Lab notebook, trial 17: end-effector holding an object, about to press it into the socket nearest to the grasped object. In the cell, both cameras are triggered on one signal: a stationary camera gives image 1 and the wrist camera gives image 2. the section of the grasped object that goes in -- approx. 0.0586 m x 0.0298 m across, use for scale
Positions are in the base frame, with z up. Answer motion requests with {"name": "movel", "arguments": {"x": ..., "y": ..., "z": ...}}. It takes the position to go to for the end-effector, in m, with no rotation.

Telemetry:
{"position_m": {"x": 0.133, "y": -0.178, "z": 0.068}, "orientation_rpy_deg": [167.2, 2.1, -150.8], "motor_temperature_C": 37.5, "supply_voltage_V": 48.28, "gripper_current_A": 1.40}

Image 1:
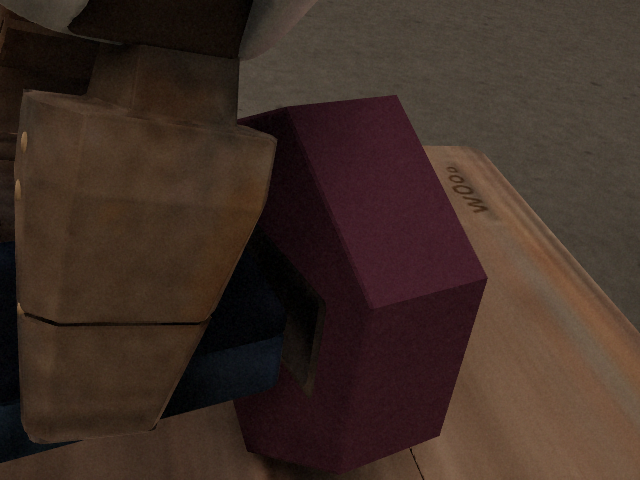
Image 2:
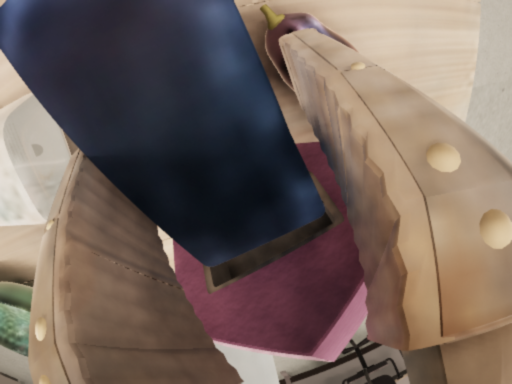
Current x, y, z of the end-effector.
{"x": 0.133, "y": -0.178, "z": 0.068}
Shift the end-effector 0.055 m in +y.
{"name": "movel", "arguments": {"x": 0.133, "y": -0.123, "z": 0.068}}
